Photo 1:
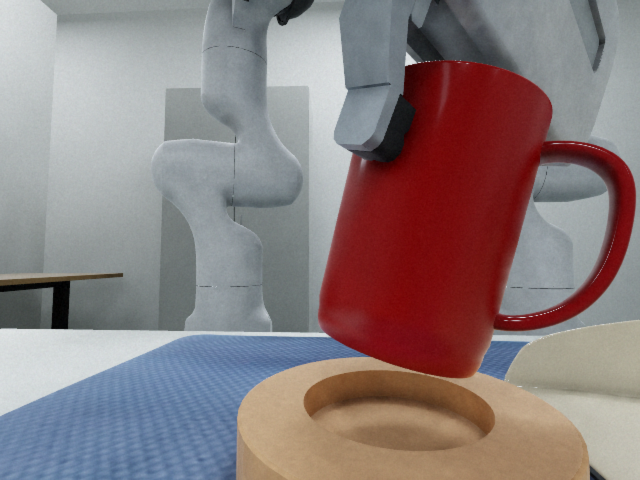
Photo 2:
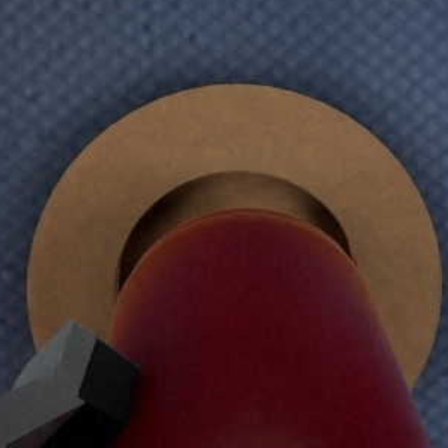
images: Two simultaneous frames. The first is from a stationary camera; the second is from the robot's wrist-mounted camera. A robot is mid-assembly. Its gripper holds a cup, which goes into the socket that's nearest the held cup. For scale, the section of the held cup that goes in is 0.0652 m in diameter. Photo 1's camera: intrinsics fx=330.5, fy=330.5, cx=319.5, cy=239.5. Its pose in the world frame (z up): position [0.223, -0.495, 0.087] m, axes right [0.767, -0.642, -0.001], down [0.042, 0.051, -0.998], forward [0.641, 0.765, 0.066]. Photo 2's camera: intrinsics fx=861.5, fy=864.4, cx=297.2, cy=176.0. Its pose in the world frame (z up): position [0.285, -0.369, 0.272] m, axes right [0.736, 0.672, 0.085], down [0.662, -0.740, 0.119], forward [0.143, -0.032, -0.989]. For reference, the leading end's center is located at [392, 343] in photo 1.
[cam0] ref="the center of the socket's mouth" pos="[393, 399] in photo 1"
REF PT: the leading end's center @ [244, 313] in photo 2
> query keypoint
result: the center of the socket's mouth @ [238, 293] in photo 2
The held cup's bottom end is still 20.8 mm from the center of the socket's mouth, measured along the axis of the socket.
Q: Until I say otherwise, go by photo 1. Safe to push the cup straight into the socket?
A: Not yet. Tilt the cup's rear end 14.7° to the left, pivoting on its leading end. Then slide it straight in.
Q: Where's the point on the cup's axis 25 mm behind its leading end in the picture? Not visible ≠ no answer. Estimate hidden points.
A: [407, 282]
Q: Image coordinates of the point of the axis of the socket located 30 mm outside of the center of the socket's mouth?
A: [392, 320]
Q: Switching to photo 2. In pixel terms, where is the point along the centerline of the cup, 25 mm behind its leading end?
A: [247, 369]
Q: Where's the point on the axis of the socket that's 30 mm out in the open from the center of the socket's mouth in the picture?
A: [240, 324]
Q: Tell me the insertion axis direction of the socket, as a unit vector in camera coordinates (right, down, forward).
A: [-0.08, -0.12, 0.99]
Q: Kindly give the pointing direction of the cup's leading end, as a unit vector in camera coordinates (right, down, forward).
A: [-0.09, -0.37, 0.93]
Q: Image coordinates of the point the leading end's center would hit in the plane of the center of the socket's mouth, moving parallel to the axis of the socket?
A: [242, 293]
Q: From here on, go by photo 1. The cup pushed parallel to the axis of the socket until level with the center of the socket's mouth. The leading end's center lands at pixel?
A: [392, 398]
